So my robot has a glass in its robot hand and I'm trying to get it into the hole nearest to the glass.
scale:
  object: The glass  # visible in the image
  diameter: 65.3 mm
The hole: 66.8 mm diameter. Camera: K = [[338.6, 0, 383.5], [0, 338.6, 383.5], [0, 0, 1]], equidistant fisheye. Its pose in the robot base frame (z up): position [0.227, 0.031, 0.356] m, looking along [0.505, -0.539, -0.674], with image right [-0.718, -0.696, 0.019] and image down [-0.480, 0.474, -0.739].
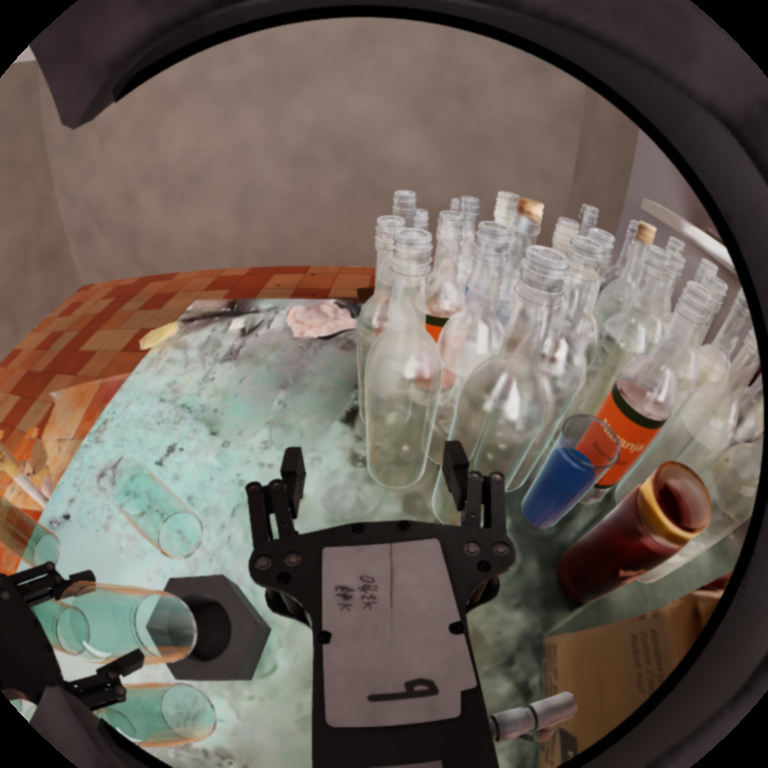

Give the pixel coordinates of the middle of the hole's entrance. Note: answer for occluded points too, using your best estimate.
(197, 627)

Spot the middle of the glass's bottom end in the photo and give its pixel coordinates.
(164, 626)

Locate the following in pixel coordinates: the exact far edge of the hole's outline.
(168, 617)

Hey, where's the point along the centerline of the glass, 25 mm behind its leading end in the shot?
(150, 626)

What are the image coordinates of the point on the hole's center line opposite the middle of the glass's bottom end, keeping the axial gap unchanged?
(185, 622)

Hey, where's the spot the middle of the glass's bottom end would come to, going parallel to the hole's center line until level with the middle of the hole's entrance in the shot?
(178, 631)

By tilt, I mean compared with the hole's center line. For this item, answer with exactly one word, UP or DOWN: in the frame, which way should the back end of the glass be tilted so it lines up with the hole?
UP

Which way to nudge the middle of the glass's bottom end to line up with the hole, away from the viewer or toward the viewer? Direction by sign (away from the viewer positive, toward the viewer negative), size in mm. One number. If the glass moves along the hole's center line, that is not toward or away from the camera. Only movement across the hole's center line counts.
-19.4

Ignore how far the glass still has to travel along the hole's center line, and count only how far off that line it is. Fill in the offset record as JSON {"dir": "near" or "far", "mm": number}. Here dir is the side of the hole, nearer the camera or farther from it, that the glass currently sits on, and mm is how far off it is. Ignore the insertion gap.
{"dir": "far", "mm": 19.4}

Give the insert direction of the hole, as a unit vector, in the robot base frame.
[0.00, 0.00, -1.00]

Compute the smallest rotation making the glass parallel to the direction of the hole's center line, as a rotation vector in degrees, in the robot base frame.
[3, 11, 0]

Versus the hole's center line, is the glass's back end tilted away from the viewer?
no

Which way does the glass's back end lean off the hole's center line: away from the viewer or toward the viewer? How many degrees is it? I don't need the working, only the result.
6.2° toward

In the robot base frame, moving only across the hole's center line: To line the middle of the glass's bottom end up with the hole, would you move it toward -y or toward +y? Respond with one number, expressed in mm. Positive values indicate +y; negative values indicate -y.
-20.6

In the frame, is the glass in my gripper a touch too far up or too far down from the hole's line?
down

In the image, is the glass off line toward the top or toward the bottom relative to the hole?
Toward the bottom
